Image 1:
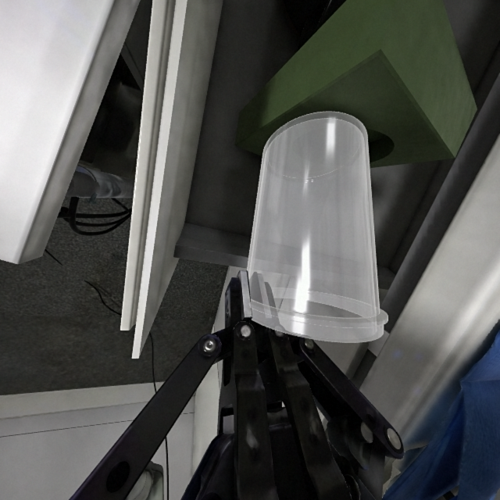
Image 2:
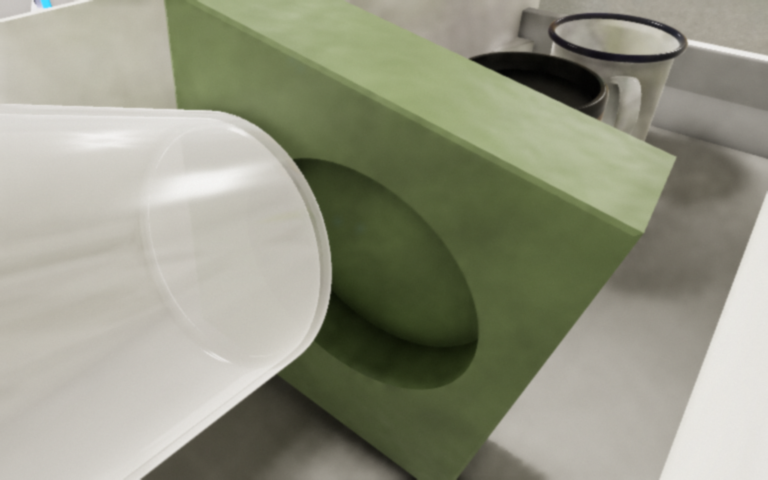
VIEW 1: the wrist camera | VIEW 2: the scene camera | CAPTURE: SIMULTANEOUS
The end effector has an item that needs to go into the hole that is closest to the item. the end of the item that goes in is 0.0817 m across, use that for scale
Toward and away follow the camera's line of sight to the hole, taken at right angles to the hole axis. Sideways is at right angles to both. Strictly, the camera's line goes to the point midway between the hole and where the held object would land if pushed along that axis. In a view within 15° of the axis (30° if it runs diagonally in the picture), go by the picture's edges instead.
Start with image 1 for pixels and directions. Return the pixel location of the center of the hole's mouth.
[336, 150]

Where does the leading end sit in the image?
[309, 154]

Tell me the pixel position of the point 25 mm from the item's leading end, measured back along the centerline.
[308, 183]

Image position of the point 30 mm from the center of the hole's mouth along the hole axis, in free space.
[327, 184]

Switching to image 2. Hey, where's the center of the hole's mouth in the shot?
[350, 285]

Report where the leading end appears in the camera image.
[227, 245]

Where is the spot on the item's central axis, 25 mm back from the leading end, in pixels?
[155, 269]

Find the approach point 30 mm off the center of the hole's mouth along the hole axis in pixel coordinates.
[285, 350]

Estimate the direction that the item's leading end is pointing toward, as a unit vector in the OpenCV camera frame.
[0.51, -0.24, 0.83]

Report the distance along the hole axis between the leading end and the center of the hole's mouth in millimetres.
15.0 mm

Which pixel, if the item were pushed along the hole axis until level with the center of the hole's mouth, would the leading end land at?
[261, 220]

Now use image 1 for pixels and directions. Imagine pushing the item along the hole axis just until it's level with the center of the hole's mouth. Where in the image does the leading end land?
[314, 134]

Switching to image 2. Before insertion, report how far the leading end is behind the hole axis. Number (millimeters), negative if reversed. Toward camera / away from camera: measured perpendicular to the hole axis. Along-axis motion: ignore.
+13.7

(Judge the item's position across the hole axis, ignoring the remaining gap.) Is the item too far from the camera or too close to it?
Too far from the camera, by 13.7 mm.

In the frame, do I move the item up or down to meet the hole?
down

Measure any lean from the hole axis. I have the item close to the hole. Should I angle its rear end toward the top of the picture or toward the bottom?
Bottom

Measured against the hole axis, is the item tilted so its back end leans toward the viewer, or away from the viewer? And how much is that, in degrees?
toward, 16°
